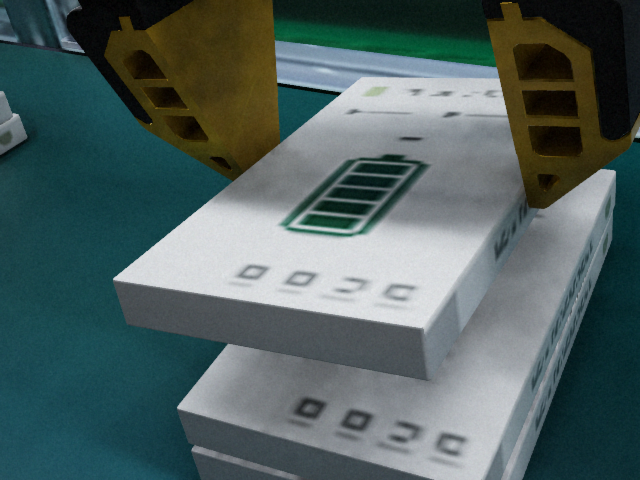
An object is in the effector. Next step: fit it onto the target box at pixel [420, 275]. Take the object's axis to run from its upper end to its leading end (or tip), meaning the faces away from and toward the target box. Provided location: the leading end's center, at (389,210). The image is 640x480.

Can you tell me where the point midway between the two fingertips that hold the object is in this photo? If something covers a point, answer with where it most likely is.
(393,185)
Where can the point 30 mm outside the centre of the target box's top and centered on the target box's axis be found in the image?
(409,184)
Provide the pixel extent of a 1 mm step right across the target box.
3.6
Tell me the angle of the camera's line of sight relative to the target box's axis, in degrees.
53
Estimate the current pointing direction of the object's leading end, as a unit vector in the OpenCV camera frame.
[0.17, 0.87, 0.47]
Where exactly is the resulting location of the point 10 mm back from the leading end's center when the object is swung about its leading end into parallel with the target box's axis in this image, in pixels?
(385,178)
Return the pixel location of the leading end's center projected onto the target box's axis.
(412,213)
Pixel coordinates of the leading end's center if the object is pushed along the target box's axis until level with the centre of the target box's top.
(398,271)
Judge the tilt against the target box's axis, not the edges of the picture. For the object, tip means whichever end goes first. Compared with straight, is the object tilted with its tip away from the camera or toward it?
It's tilted with its tip toward the camera.
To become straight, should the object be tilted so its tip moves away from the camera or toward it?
It should be tilted so its tip moves away from the camera.
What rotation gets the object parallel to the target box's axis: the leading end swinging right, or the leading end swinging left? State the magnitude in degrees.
1 deg left
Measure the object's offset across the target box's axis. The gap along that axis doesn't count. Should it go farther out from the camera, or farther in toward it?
Farther in toward the camera, 3 mm.
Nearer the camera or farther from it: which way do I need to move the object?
Nearer the camera.
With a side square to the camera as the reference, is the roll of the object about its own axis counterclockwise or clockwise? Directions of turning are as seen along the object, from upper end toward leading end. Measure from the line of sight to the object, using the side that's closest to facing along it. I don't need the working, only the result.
Clockwise
